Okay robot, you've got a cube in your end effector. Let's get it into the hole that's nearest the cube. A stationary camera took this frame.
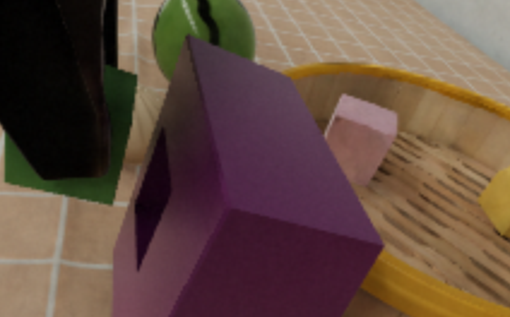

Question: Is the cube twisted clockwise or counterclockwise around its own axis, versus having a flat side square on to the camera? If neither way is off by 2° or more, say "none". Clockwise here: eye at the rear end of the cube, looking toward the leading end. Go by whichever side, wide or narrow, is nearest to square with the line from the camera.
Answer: clockwise
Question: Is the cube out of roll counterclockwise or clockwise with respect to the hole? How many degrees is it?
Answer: counterclockwise, 0.2°
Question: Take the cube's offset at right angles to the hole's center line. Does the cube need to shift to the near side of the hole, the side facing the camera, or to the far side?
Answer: near
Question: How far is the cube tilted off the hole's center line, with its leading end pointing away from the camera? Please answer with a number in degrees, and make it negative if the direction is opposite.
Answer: -5.1
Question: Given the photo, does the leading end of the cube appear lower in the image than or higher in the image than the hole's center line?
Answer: higher
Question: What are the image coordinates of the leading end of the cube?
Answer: (125, 140)
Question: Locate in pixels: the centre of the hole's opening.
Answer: (150, 198)
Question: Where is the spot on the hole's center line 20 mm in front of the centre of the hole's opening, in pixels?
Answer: (85, 183)
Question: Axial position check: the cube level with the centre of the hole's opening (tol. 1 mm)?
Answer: no
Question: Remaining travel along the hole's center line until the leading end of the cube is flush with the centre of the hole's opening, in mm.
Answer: 8.4 mm
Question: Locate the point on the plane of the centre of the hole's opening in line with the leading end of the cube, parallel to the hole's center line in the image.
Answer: (149, 147)
